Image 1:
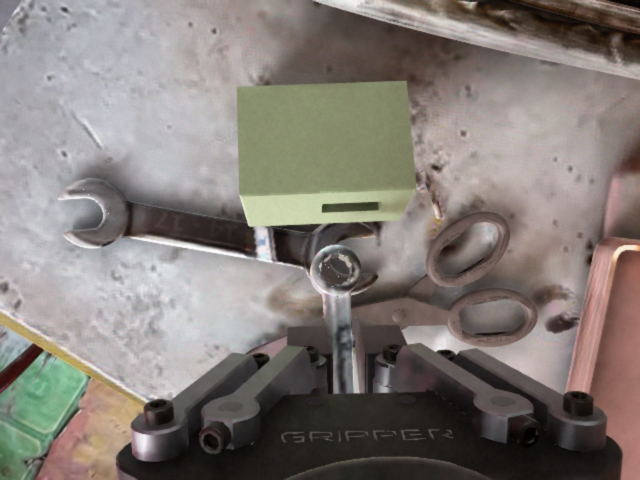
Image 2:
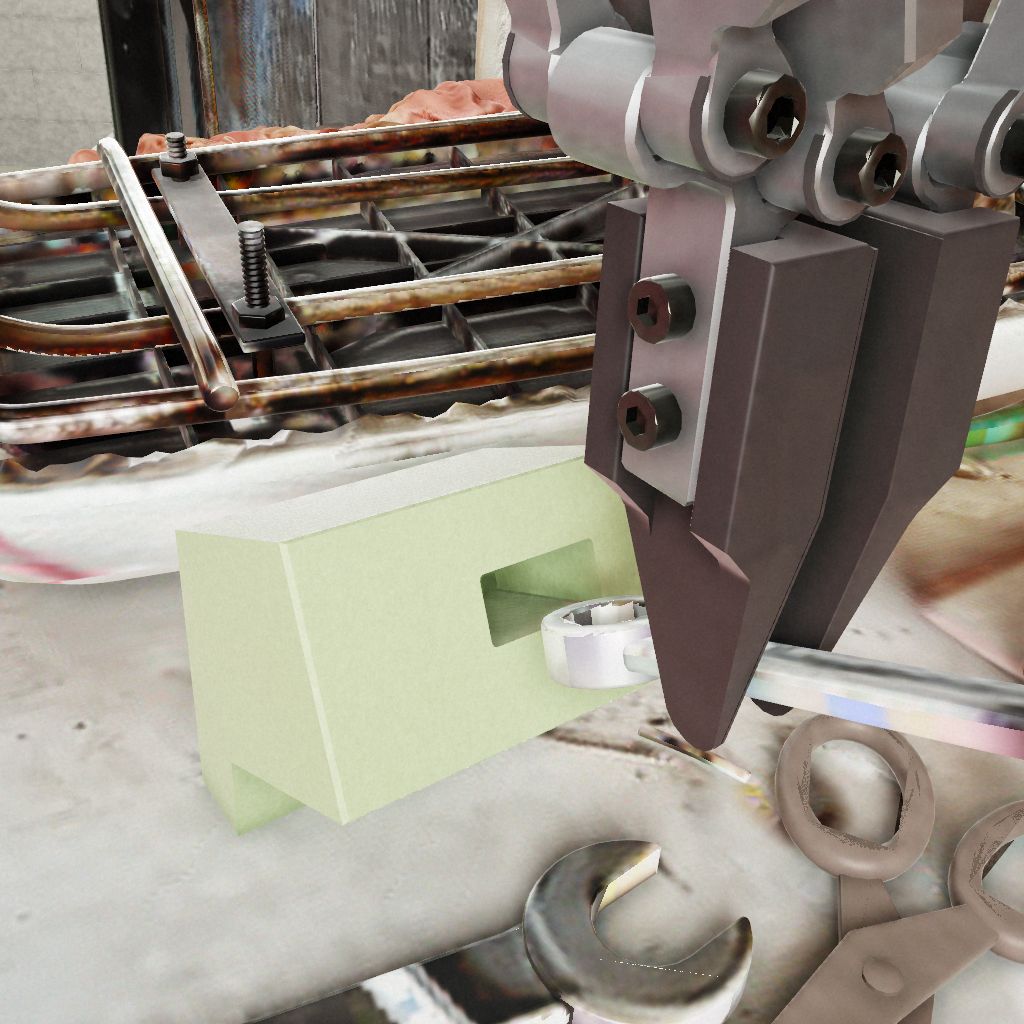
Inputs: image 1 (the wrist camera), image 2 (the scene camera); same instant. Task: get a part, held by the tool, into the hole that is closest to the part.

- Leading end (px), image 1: [334, 246]
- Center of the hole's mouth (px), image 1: [351, 207]
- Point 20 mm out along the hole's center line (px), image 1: [355, 261]
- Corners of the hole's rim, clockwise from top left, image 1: [322, 204], [382, 201], [379, 210], [321, 212]
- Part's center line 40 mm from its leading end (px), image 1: [341, 358]
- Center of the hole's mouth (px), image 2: [544, 591]
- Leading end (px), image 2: [570, 631]
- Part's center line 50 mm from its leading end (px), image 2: [884, 689]
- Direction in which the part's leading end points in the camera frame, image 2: [-0.58, -0.03, 0.81]
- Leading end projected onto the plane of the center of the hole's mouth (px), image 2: [510, 620]
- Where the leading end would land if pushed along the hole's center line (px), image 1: [332, 210]
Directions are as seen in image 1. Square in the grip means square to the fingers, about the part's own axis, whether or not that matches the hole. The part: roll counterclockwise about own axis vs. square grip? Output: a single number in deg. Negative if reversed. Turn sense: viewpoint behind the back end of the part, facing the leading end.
-3
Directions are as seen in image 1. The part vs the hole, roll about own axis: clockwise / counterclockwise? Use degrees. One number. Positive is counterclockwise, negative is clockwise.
-3
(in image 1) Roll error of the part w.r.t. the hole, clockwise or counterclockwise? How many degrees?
Clockwise, 3°
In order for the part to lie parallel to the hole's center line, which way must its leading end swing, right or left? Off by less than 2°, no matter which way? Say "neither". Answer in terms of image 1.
neither
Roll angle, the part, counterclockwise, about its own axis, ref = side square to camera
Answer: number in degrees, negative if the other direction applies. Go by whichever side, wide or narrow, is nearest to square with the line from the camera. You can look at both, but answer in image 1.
-6
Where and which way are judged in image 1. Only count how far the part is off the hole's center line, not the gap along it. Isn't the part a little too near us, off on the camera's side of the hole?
No
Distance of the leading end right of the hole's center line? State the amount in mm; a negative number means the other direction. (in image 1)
-7.0
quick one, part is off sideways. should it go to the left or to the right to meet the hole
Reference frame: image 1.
to the right
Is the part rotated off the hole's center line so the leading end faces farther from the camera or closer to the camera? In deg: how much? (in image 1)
0°
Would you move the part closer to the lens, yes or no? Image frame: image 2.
No
